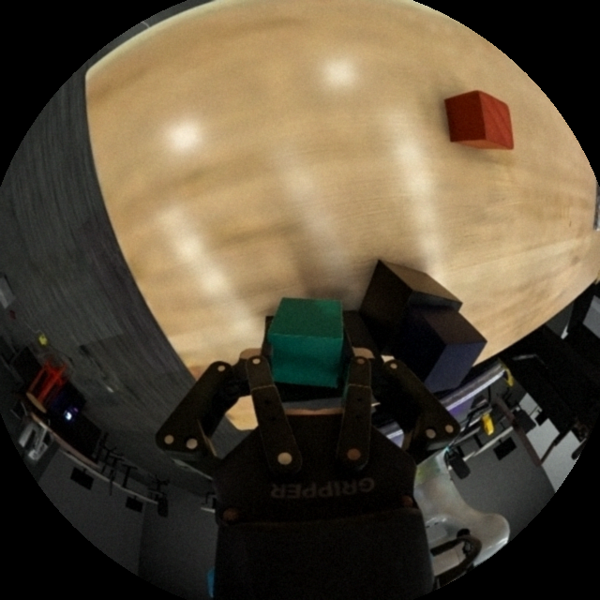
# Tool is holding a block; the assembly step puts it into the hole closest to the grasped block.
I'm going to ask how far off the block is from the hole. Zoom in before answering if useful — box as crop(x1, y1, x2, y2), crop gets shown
crop(230, 260, 410, 440)
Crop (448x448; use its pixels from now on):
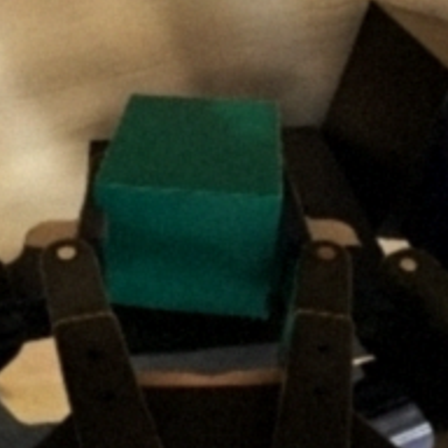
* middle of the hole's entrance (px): (257, 258)
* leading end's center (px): (195, 260)
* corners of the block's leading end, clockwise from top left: (136, 208), (268, 218), (267, 321), (108, 306)
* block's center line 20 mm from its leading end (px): (196, 212)
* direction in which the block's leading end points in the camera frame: [0.01, 0.87, 0.49]
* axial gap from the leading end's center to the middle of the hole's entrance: 1.7 mm
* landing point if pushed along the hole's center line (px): (195, 263)
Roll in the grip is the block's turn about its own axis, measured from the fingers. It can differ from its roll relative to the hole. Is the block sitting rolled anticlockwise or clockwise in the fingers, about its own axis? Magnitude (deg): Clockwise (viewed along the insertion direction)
clockwise, 9°
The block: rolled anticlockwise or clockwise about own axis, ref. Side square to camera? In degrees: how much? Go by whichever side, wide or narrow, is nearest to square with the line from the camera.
clockwise, 5°
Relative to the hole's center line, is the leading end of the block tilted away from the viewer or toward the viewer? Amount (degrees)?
0°
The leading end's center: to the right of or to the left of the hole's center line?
left
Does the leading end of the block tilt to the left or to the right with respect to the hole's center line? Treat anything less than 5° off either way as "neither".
neither
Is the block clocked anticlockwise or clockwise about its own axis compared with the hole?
clockwise
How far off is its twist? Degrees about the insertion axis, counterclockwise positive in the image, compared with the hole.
-13
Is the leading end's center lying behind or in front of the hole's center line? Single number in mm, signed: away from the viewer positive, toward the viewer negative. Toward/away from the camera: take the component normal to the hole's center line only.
-3.8
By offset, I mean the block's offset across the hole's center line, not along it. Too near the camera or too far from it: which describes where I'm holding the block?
Too near the camera.
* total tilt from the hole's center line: 1°
